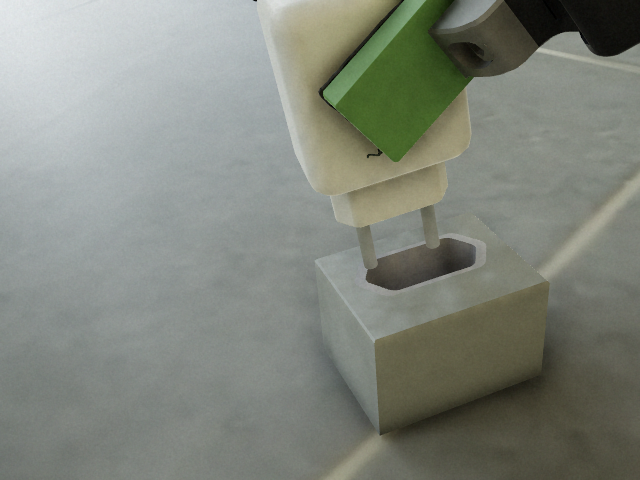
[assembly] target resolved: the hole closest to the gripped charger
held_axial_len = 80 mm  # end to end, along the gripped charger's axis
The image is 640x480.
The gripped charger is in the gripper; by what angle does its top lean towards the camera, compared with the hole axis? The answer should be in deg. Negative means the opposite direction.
3
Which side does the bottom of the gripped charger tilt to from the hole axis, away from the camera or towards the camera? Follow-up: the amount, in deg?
away, 3 degrees
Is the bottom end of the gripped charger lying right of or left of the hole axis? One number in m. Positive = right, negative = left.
-0.0054
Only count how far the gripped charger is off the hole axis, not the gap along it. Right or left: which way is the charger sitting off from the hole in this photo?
left
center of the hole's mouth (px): (421, 263)
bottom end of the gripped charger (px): (402, 254)
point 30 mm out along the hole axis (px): (420, 169)
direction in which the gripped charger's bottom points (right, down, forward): [0.21, 0.79, 0.58]
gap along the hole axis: 0.0028 m
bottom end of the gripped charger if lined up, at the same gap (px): (421, 254)
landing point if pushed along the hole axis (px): (402, 262)
